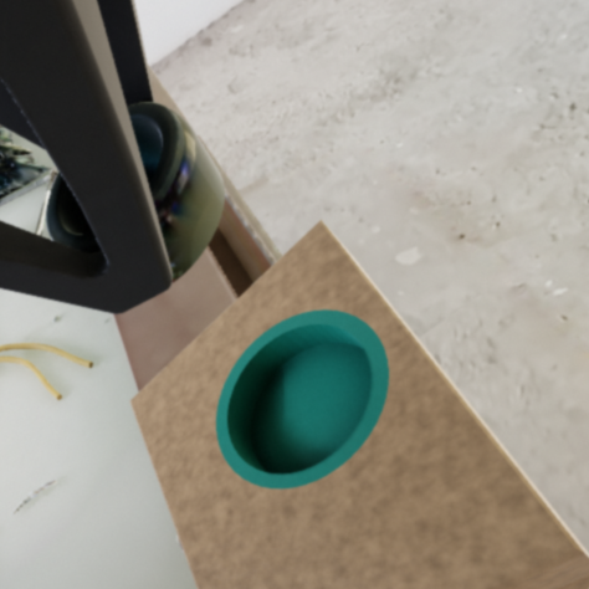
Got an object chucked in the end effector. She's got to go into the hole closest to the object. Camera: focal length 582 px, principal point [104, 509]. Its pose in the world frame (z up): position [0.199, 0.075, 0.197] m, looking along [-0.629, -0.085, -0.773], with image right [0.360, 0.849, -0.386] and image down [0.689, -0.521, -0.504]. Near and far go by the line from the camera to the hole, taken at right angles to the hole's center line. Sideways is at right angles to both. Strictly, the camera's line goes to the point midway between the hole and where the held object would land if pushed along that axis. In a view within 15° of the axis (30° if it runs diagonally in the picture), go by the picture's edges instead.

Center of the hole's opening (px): [292, 398]
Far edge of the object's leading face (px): [114, 204]
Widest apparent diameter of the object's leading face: 172 px
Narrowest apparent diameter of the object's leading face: 103 px
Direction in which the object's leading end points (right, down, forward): [0.59, 0.26, 0.77]
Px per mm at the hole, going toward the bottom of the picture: 4.4
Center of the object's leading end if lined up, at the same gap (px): [191, 330]
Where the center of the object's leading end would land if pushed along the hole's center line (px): [250, 309]

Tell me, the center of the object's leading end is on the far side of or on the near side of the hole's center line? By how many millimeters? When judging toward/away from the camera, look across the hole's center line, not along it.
29.6 mm to the far side

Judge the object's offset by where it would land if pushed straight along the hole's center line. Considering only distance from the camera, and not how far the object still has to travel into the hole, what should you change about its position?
Move it closer to the camera

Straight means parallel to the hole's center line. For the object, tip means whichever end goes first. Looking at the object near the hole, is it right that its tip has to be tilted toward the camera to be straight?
Yes

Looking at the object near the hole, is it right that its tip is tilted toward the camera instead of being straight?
No

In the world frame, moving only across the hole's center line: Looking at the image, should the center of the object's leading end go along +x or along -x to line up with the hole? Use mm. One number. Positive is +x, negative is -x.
+30.5

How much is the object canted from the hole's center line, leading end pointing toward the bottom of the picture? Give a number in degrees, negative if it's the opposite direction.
+9

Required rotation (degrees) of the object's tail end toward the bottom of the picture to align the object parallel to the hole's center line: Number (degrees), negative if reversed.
+9

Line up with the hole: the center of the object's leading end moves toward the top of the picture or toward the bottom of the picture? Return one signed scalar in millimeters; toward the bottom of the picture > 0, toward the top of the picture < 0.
+10.9

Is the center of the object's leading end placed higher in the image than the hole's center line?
Yes

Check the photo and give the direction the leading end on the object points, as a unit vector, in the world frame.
[-0.09, 0.29, -0.95]

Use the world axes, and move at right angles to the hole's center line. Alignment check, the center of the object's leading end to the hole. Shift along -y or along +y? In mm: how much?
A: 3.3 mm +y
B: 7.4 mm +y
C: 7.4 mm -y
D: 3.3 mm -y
C

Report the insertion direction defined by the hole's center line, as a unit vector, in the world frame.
[0.00, 0.44, -0.90]
